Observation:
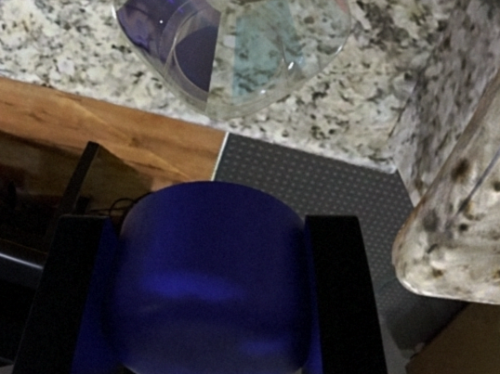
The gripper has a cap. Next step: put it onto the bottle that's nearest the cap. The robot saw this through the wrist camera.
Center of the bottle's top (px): (225, 84)
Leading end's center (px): (215, 251)
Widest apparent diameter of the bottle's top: 127 px
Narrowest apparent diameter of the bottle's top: 113 px
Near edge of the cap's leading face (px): (220, 179)
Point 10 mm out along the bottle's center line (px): (223, 108)
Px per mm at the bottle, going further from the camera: 4.4
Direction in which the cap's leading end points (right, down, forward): [0.06, -0.60, 0.80]
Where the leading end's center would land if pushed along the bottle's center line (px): (222, 143)
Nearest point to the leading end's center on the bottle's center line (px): (218, 183)

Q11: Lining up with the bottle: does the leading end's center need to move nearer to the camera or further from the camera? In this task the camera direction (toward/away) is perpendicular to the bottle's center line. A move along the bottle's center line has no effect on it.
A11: Nearer

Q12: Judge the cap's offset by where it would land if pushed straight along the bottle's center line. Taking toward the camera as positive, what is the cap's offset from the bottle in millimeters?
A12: -14.3 mm

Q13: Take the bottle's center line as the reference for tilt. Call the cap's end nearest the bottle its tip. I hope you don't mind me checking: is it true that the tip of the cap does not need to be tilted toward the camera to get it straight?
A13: Yes

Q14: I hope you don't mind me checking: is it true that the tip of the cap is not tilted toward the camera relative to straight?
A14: No

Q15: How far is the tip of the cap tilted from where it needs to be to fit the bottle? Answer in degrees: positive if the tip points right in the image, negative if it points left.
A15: +2°
